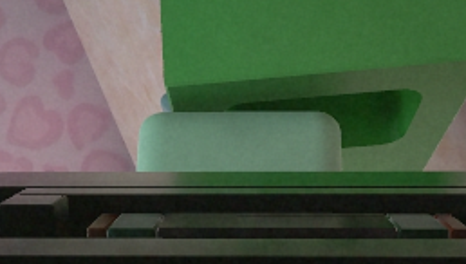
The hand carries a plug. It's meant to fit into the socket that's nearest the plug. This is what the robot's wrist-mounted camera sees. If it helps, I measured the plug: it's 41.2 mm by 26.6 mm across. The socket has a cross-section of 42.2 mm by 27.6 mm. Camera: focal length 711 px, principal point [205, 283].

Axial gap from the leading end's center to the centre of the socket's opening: 3.8 mm
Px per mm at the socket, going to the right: 4.6
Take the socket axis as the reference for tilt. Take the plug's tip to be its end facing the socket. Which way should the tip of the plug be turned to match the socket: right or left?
Left
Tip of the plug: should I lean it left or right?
Left.
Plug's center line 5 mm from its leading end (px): [239, 160]
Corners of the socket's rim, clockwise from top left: [220, 104], [428, 86], [401, 143], [225, 157]
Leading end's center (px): [239, 140]
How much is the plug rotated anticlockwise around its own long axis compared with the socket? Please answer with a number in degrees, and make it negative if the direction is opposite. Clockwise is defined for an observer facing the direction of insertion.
-1
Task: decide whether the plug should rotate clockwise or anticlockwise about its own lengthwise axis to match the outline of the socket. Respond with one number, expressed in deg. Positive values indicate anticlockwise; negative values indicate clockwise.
1
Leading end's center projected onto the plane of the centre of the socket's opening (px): [238, 123]
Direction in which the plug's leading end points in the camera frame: [0.03, -0.94, 0.33]
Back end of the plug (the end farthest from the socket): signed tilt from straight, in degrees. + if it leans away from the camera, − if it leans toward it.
-7°
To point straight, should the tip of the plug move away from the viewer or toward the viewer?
toward
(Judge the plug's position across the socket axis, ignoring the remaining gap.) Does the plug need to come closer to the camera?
No.
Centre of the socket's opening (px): [317, 125]
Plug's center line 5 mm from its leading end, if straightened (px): [240, 161]
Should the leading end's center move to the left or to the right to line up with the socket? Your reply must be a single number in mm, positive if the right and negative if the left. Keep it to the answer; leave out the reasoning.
17.3
